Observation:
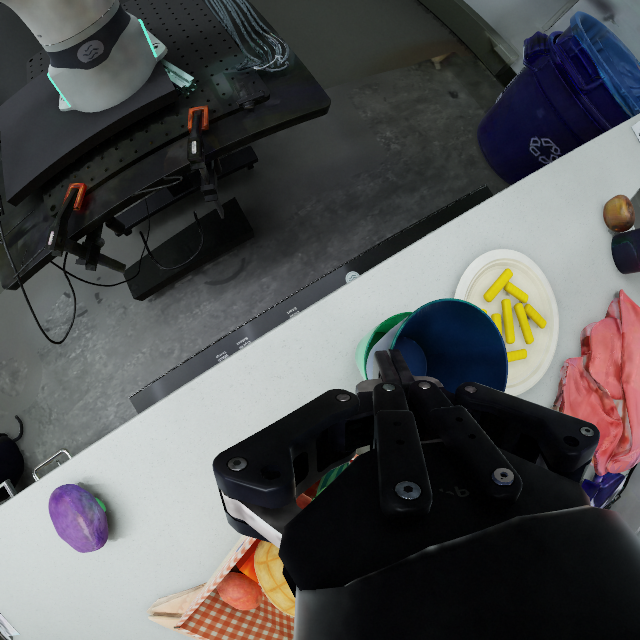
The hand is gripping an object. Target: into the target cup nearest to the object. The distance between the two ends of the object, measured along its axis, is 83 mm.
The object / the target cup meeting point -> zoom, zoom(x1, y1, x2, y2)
zoom(250, 270, 460, 480)
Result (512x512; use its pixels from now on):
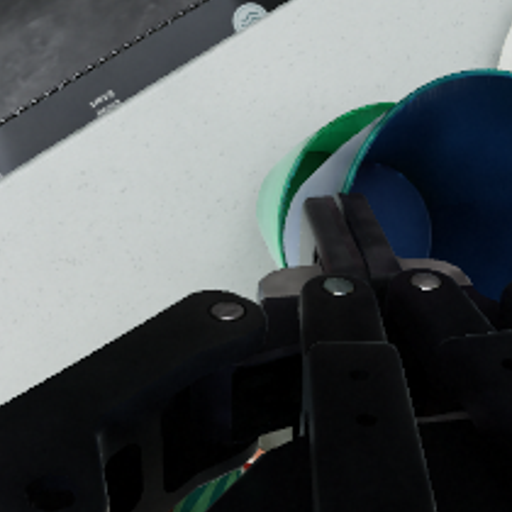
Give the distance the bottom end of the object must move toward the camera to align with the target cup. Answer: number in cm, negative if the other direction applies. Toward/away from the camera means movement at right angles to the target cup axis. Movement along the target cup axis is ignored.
-1.19
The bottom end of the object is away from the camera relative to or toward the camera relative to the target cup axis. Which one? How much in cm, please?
Toward, 1.19 cm
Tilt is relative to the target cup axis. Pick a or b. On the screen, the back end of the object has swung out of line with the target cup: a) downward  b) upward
b
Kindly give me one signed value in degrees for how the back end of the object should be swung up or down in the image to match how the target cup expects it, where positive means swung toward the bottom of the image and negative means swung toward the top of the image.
+4°
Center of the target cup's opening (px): (393, 223)
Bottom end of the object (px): (360, 237)
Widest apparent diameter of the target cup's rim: 231 px
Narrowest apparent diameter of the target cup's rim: 207 px
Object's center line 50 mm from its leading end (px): (432, 241)
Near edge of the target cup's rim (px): (285, 198)
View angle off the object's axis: 22°
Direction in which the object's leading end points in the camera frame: [-0.15, 0.11, 0.98]
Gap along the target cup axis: 0.36 cm
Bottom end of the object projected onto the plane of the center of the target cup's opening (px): (356, 236)
